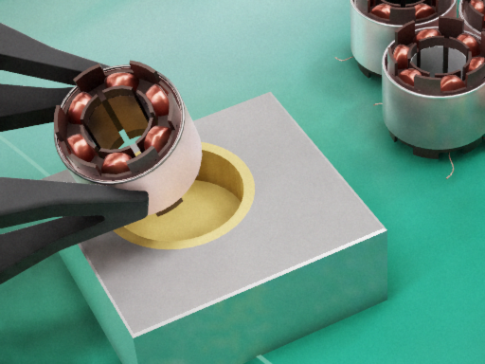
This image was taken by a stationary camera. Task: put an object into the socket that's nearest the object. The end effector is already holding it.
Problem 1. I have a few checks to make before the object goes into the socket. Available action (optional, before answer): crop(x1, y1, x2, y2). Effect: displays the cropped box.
crop(0, 0, 290, 290)
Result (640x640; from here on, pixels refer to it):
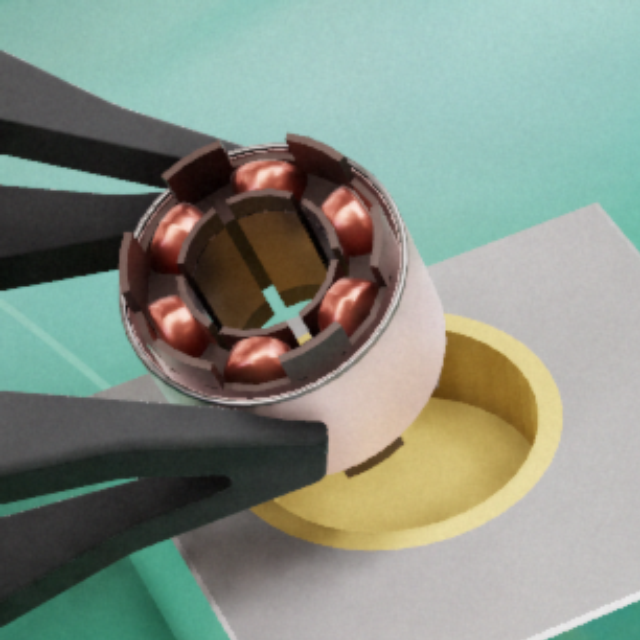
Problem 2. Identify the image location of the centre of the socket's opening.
(391, 425)
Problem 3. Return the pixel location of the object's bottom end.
(318, 370)
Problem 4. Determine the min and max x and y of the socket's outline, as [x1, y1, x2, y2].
[244, 327, 538, 531]
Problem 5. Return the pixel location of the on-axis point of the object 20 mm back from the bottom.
(286, 313)
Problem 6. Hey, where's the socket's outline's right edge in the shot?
(537, 402)
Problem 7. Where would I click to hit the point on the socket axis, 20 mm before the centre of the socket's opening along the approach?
(377, 335)
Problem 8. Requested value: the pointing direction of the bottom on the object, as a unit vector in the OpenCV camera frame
[0.19, 0.43, 0.88]
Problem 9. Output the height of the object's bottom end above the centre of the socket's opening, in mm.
14.5
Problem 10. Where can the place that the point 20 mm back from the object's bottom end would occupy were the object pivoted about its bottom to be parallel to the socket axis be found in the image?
(302, 277)
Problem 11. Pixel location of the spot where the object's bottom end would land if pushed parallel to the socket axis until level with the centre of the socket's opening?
(329, 435)
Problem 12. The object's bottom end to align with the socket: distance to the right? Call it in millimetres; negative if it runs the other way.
10.2
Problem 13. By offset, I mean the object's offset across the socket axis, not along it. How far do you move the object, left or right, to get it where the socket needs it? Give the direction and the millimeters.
10.2 mm right
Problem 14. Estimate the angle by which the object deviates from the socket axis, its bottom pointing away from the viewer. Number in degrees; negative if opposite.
19
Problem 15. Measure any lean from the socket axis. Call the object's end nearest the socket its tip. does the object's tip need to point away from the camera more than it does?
no
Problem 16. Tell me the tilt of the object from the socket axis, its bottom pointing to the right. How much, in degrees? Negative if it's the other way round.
10
